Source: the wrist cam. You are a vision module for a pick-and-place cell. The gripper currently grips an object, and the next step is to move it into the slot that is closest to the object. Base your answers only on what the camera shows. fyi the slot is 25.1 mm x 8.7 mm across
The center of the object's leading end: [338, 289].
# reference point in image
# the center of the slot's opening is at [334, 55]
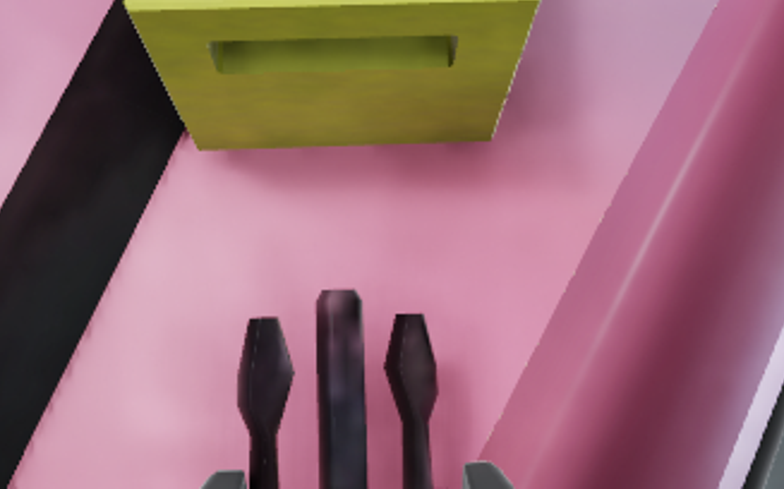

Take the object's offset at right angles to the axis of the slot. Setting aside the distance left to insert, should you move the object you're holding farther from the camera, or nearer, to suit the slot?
Nearer

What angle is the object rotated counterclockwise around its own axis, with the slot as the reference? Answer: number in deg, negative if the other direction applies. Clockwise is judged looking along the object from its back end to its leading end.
-27

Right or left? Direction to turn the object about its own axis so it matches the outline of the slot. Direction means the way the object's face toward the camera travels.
Left
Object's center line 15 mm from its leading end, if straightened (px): [342, 443]

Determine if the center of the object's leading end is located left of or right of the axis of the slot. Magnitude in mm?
0 mm
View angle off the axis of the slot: 67°

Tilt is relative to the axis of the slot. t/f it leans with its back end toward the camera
false

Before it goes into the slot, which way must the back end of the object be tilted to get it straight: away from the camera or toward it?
The back end must be tilted 7° toward the camera.
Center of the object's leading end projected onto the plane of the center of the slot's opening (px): [333, 82]
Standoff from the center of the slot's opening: 23 mm
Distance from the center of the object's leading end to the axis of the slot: 8 mm
